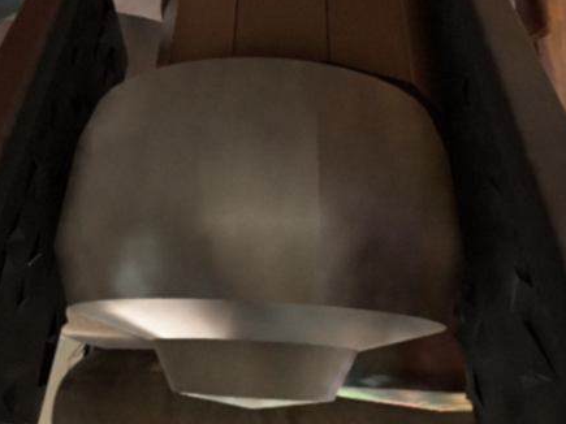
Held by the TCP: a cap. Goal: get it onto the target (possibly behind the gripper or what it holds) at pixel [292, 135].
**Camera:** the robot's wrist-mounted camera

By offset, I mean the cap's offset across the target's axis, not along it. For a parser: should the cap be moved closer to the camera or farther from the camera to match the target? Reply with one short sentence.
It should be moved farther from the camera.
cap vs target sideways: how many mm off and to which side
3.9 mm, left
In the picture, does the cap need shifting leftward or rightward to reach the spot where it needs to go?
It needs shifting rightward.
